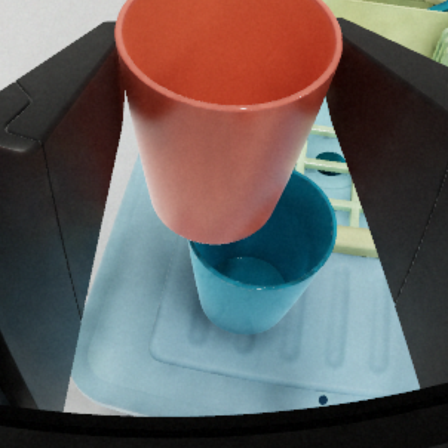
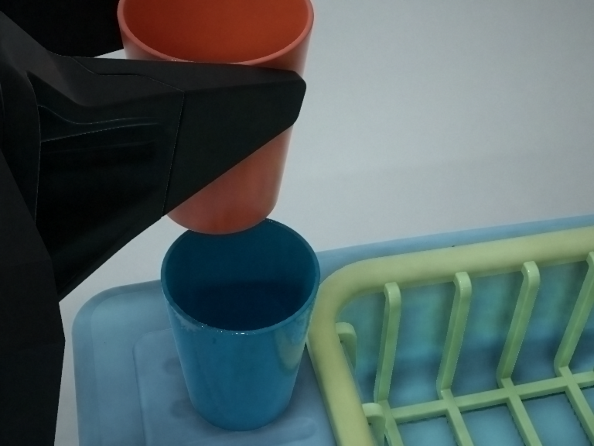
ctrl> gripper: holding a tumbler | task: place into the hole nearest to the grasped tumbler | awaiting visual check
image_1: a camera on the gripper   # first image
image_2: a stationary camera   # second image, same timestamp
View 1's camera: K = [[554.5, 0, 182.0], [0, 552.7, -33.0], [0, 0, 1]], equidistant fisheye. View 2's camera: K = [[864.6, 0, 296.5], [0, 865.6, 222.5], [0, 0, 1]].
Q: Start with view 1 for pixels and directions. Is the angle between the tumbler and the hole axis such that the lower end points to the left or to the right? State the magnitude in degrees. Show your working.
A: Lower end at (213, 191)
50 mm back along its center line: (228, 38)
If it were straight, that would be at (223, 40)
The difference has a component of 4.4 px to the right
At about 5.51 px/mm, that's 4.4 / 5.51 = 0.8 mm
Its upper end leans asin(0.8 / 50) = 1° that way, so its lower end points to the left
Answer: 1° left
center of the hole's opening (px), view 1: (262, 221)
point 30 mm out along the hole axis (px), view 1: (276, 157)
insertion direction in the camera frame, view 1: [0.00, 0.83, 0.56]
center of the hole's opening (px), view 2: (240, 270)
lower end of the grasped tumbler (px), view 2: (218, 191)
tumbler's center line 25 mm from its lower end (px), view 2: (217, 113)
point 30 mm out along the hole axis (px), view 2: (240, 184)
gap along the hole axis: 15.9 mm
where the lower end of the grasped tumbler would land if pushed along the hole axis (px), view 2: (219, 235)
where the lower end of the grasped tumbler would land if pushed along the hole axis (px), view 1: (211, 222)
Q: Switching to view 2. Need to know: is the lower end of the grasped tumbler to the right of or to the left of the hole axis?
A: left
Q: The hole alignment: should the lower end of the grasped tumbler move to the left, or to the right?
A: right
